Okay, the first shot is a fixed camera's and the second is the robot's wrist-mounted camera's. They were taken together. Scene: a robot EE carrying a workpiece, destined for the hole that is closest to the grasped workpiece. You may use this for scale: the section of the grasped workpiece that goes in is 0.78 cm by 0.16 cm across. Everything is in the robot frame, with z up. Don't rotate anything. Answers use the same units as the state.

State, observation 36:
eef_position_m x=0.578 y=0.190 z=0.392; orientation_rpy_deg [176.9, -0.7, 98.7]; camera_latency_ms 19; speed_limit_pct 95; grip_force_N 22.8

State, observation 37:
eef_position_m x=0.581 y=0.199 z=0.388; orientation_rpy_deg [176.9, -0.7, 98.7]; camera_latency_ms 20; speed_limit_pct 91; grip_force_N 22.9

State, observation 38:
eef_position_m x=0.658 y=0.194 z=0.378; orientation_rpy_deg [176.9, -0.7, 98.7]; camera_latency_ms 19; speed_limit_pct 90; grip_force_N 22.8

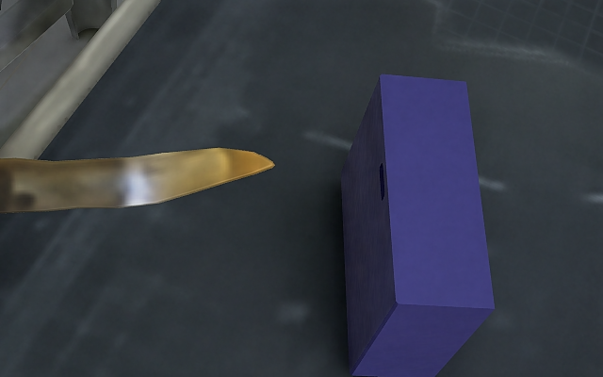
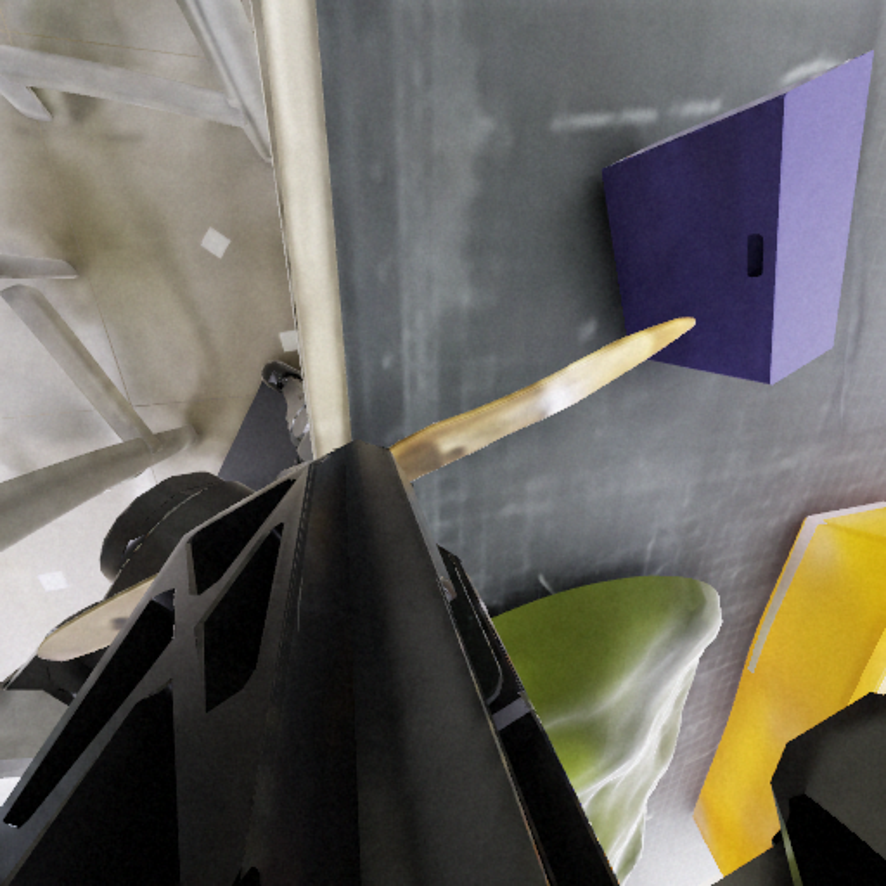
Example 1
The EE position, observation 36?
x=0.578 y=0.190 z=0.392

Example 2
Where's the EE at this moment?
x=0.658 y=0.194 z=0.378
